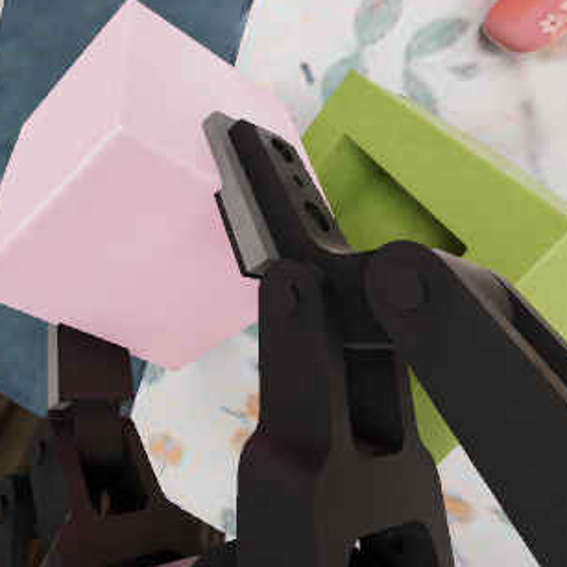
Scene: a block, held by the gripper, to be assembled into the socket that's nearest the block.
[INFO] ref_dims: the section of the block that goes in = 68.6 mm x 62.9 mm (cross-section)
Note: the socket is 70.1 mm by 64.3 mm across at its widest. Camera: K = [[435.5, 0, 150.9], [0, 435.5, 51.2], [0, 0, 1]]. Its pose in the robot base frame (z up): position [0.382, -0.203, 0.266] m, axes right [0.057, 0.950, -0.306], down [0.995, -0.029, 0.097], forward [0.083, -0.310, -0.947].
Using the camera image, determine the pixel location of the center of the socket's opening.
(338, 248)

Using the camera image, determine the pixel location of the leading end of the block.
(235, 225)

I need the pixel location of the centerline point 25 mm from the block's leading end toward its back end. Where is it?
(176, 194)

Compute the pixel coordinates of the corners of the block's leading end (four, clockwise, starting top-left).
(167, 205), (284, 101), (356, 261), (175, 374)

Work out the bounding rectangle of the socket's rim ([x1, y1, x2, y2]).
[256, 132, 469, 396]

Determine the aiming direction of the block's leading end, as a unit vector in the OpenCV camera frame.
[0.80, 0.52, 0.31]

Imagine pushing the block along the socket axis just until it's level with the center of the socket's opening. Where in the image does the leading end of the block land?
(349, 265)

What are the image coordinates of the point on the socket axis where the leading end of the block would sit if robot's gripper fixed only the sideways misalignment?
(228, 208)

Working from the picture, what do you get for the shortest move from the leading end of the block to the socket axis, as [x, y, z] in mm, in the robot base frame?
[-2.6, -3.1, -6.3]

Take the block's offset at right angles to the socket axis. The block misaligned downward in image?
Yes

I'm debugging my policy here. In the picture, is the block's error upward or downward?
Downward

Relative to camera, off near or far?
Near

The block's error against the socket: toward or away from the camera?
Toward

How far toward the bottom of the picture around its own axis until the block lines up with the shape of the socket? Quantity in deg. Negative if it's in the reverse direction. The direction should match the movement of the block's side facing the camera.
-12

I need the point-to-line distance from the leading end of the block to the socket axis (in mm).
7.5 mm
